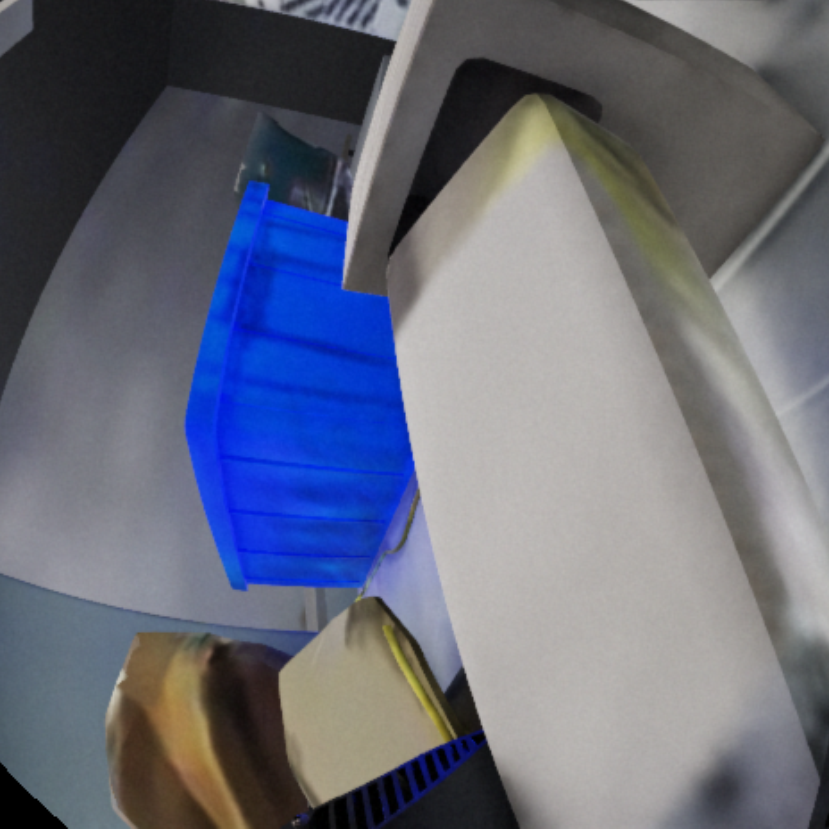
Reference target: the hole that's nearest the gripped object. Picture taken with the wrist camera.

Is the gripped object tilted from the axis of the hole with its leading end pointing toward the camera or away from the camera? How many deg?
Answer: toward, 8 deg
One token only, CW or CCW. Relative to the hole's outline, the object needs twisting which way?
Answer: CCW
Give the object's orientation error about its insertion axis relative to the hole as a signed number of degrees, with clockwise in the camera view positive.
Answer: 14°
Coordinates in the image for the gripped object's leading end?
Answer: (501, 198)
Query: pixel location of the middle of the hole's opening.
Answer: (485, 189)
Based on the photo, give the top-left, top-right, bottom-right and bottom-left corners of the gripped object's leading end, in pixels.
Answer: (526, 84), (625, 144), (485, 278), (387, 252)
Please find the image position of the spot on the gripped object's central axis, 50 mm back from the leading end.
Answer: (567, 406)
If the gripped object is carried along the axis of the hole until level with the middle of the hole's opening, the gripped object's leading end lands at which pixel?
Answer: (498, 187)
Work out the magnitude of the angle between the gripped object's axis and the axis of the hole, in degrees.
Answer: 8 deg
